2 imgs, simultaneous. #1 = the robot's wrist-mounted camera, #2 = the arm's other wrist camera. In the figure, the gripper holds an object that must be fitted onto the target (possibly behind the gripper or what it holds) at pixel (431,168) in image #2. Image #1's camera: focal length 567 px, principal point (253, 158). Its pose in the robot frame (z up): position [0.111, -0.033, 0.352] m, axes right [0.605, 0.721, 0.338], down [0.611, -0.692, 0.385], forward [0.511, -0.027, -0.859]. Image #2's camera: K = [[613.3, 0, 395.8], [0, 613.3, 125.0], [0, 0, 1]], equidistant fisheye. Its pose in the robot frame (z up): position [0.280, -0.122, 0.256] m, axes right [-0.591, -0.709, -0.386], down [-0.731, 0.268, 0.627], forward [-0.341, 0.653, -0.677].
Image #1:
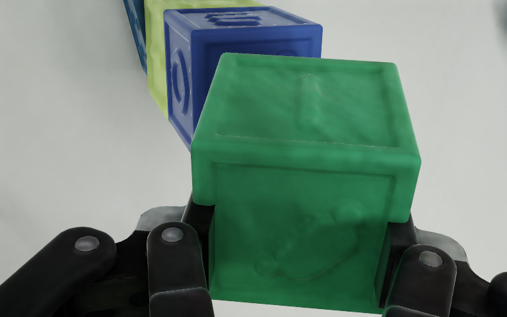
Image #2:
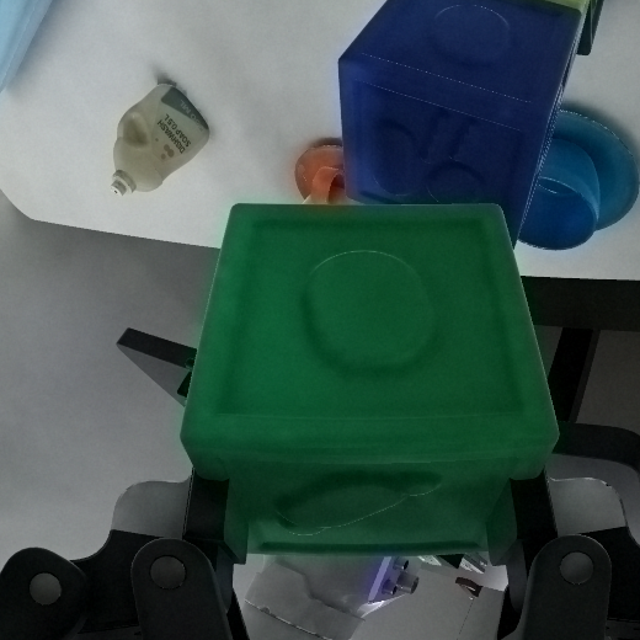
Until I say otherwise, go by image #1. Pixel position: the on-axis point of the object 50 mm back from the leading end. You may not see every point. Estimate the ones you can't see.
(297, 229)
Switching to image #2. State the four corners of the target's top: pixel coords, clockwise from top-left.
(335, 62), (549, 124), (511, 257), (343, 200)
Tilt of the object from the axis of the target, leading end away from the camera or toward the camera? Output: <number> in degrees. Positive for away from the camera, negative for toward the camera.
17.6
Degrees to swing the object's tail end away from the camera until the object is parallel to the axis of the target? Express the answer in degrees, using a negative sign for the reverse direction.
17.6
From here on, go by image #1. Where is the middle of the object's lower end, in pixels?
(302, 129)
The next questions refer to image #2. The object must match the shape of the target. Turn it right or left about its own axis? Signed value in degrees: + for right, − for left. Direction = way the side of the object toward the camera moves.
1.3
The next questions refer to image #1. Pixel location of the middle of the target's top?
(259, 94)
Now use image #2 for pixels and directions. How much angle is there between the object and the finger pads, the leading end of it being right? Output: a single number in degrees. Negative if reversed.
0.0
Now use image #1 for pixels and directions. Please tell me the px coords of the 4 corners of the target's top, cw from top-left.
(191, 30), (325, 24), (316, 148), (194, 163)
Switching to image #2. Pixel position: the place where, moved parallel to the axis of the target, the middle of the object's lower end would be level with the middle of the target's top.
(430, 168)
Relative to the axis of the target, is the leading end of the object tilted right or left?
left
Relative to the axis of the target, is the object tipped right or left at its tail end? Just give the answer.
right
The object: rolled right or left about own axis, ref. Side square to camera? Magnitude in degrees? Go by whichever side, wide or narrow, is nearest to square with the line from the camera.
right, 0.5 deg
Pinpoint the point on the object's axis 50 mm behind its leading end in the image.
(368, 499)
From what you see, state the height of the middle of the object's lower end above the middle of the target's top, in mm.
41 mm
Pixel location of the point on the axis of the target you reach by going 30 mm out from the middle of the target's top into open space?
(386, 254)
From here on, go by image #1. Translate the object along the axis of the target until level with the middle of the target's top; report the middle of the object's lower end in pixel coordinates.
(259, 94)
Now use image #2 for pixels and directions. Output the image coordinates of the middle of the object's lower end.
(365, 291)
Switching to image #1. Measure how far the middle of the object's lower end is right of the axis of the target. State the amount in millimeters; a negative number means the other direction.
0
